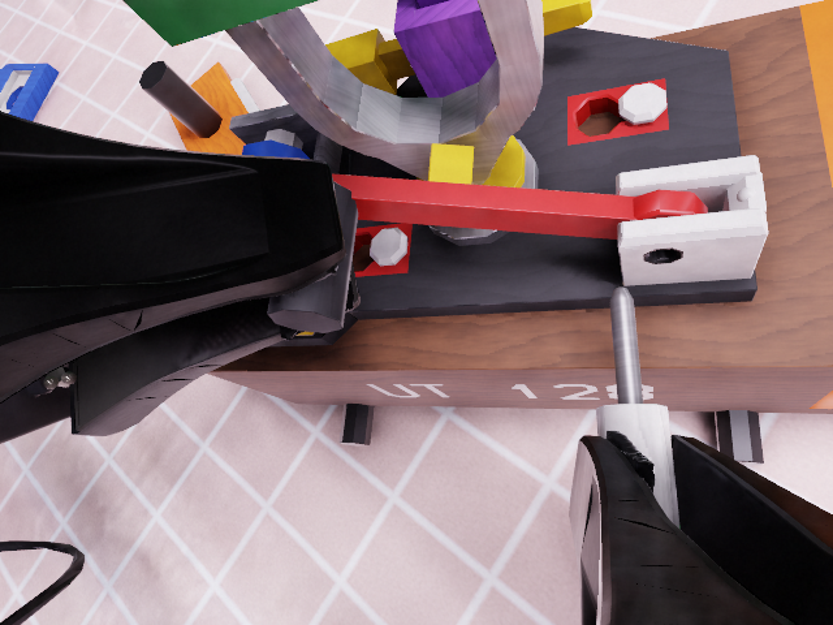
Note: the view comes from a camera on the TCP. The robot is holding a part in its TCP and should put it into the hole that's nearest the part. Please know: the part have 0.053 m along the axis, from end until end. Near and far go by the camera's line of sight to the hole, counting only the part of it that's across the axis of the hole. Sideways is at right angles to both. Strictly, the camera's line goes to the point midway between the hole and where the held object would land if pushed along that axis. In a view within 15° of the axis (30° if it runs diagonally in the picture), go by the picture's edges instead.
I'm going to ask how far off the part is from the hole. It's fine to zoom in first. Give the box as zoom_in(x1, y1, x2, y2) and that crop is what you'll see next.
zoom_in(510, 220, 760, 470)
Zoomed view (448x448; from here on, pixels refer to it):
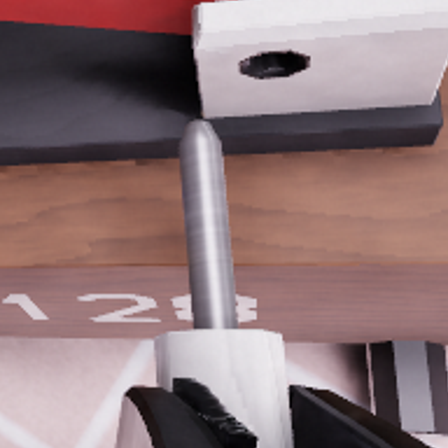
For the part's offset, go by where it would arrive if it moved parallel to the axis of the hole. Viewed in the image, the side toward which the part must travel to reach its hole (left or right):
Right
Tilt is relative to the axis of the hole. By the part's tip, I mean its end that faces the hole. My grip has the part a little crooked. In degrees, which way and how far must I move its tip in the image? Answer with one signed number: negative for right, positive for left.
-2°
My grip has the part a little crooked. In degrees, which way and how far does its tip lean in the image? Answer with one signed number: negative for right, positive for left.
2°
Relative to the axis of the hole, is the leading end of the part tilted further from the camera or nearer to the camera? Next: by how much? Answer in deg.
nearer, 5°
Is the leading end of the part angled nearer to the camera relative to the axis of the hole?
yes
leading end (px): (197, 122)
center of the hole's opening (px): (273, 64)
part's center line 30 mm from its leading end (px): (219, 368)
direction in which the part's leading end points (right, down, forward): [0.02, -0.96, 0.27]
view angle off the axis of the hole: 65°
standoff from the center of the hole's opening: 7.2 mm
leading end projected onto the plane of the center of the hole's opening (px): (195, 69)
